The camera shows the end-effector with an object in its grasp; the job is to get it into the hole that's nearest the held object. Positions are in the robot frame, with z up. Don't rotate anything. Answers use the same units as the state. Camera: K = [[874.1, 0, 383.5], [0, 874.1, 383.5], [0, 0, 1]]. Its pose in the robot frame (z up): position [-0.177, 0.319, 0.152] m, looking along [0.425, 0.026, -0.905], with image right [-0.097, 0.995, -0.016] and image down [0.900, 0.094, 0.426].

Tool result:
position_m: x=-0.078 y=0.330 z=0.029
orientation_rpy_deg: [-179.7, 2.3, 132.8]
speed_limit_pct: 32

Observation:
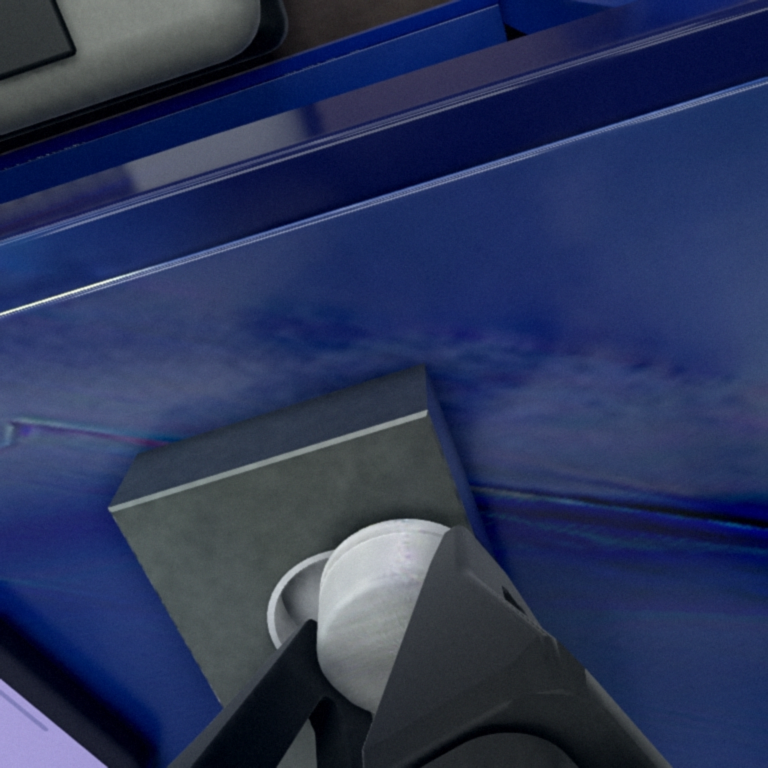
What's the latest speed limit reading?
32%
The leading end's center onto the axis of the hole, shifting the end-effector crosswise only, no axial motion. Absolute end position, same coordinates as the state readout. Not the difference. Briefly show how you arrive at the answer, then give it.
Now at x=-0.078 y=0.330 z=0.029
Move by x=0.012 y=-0.008 z=0.000
x: -0.078 + 0.012 = -0.066
y: 0.330 - 0.008 = 0.322
z: 0.029 + 0.000 = 0.029
=> x=-0.066 y=0.322 z=0.029
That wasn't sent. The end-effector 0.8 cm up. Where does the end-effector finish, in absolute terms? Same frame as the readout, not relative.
x=-0.078 y=0.330 z=0.037
